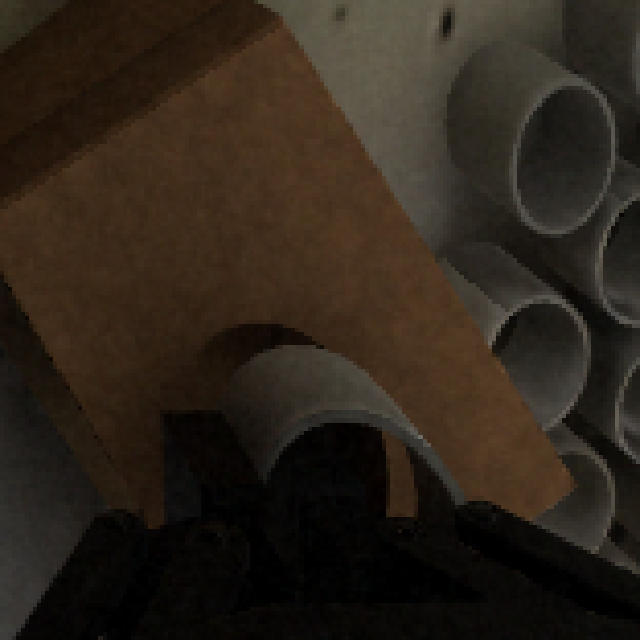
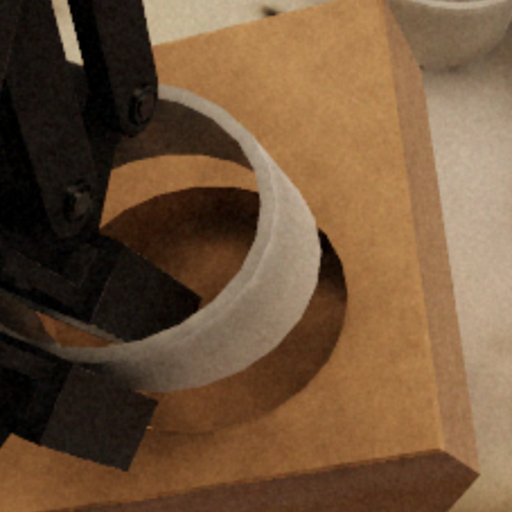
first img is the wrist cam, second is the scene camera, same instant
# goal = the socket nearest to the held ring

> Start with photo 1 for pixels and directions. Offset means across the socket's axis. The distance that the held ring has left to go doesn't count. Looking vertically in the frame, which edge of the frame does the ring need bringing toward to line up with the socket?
The bottom edge
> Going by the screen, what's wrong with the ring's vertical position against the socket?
It's high
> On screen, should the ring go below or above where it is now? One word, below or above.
below
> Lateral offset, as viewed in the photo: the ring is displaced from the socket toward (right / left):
Right
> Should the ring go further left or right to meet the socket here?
left
